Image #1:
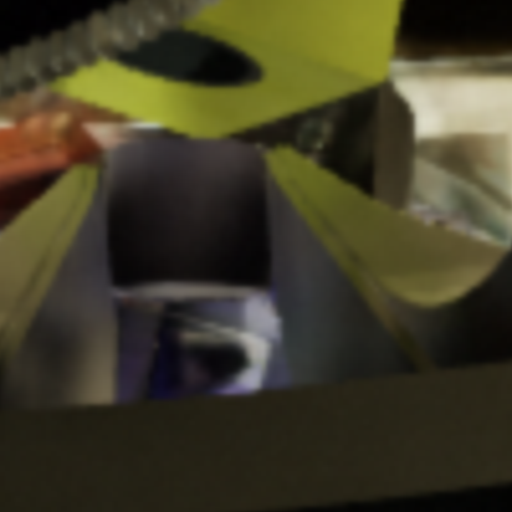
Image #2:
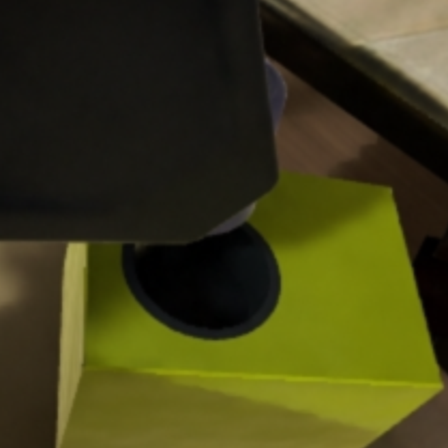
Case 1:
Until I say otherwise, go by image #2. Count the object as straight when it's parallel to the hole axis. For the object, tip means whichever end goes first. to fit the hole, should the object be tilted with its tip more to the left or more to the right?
left
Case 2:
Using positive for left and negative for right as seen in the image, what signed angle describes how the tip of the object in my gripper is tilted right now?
-7.6°
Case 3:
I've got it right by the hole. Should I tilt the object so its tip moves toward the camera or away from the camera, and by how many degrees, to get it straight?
Tip away from the camera, 9.2°
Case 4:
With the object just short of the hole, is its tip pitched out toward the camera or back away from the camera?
Out toward the camera
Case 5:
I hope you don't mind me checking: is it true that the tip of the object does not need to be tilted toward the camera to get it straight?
Yes
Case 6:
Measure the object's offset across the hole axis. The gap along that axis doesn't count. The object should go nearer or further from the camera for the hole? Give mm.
Nearer, 1 mm.
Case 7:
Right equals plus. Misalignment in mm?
-7 mm
